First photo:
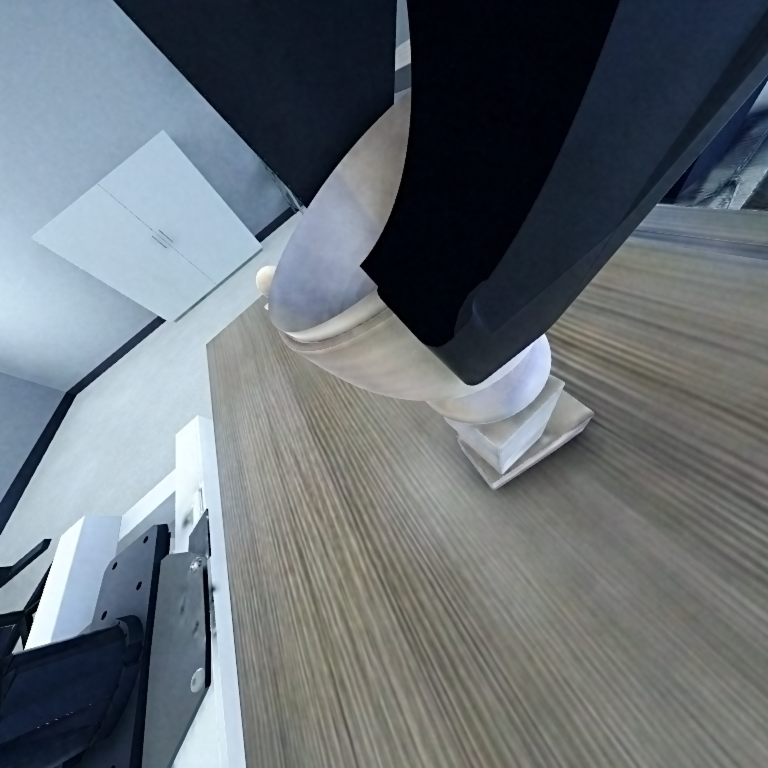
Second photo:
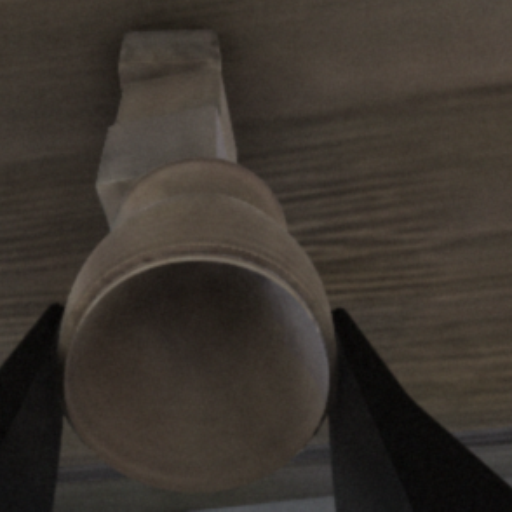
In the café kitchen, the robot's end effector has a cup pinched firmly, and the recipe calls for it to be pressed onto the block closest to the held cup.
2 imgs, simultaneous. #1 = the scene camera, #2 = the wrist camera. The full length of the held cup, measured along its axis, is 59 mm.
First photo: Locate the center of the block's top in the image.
[491, 387]
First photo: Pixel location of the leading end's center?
[475, 365]
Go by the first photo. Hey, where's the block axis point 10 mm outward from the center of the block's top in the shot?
[490, 372]
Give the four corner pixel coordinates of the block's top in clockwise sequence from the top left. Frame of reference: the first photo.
[430, 393], [485, 340], [567, 381], [499, 450]
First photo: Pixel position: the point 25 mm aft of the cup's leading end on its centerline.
[446, 325]
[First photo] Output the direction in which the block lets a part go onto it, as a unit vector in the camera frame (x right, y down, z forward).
[0.39, 0.48, 0.78]
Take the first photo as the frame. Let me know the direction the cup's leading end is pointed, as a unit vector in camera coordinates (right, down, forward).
[0.59, 0.34, 0.73]
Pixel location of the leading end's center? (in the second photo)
[198, 239]
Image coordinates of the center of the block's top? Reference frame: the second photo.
[169, 225]
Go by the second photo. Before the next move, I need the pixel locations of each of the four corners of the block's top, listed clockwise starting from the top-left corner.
[92, 184], [216, 162], [240, 263], [126, 281]
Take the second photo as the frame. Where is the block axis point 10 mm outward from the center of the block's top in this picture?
[166, 251]
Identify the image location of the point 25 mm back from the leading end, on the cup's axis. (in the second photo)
[197, 289]
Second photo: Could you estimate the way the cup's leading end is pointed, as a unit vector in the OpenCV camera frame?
[0.00, -0.35, 0.94]
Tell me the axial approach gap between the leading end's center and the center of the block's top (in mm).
6
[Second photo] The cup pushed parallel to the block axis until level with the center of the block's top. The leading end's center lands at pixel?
[199, 223]
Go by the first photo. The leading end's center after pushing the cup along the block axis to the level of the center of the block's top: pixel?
[476, 375]
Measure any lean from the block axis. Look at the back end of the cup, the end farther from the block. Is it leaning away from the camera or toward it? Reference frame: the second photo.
Toward it
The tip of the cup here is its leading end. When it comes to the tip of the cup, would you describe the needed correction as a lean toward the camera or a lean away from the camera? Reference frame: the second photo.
Toward
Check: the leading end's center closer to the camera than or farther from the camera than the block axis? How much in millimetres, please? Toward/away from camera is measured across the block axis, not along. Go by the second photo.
1 mm closer
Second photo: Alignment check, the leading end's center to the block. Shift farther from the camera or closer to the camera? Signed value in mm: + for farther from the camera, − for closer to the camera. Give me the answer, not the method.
1
